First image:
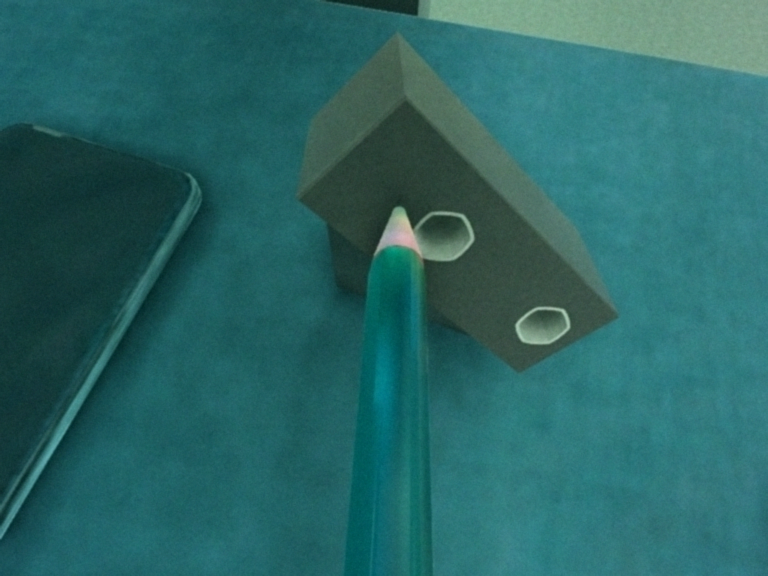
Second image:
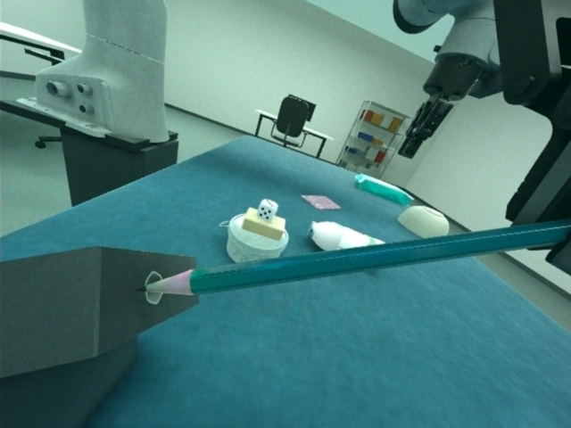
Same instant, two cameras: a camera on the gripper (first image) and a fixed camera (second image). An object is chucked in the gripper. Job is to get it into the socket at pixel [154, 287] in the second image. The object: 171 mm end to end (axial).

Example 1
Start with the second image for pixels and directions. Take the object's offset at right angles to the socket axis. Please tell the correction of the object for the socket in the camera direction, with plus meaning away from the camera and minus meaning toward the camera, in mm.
+10.7 mm
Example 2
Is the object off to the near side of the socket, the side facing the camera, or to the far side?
near
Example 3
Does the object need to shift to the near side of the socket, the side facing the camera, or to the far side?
far
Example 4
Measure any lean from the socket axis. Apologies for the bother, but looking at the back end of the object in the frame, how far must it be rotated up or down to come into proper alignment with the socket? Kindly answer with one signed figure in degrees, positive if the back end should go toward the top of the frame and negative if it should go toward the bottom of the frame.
+3°
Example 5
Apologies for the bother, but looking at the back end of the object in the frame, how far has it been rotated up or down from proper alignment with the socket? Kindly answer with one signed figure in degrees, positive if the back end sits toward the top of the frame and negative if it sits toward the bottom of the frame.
-3°
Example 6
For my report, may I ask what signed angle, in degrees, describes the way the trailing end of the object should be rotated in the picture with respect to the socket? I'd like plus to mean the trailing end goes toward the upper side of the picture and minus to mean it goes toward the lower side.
+3°
